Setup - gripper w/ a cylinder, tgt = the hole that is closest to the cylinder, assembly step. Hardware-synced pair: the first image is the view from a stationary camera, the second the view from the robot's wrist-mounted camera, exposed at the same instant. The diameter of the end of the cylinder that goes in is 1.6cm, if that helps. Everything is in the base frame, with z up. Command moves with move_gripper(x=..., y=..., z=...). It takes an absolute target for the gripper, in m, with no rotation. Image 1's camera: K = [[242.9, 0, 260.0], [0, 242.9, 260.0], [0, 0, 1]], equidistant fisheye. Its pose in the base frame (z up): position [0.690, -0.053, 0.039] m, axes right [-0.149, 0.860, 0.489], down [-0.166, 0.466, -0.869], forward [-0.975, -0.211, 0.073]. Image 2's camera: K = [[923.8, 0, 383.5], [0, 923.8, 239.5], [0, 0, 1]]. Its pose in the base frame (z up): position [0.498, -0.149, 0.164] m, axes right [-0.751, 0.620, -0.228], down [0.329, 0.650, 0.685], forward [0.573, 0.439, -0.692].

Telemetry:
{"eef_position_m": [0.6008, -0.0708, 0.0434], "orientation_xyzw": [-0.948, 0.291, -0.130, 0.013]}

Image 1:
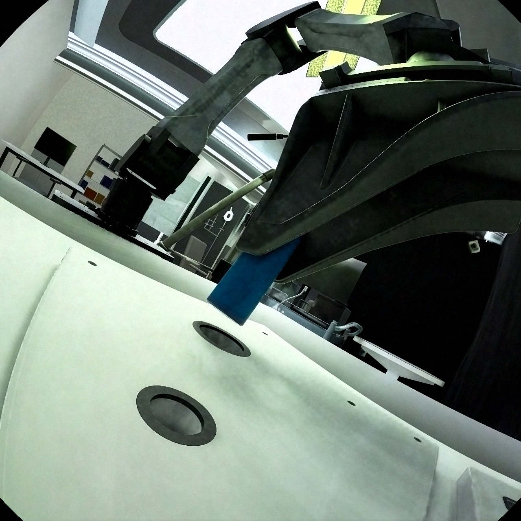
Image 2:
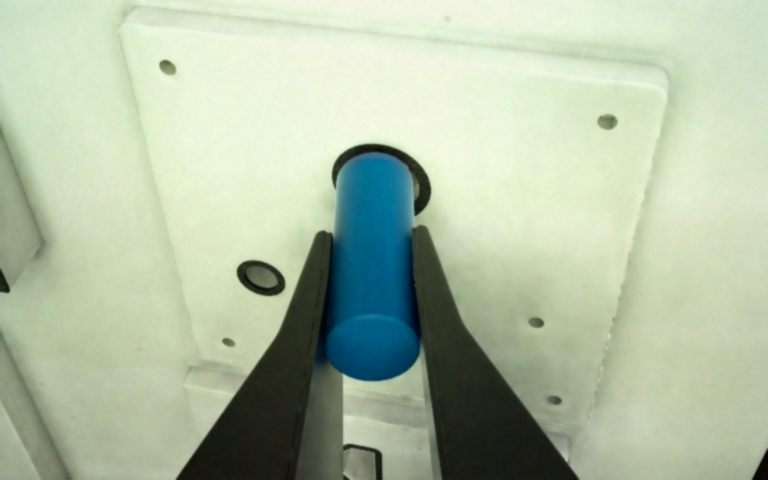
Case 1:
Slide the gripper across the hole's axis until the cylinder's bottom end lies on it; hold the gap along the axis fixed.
move_gripper(x=0.6049, y=-0.0662, z=0.0434)
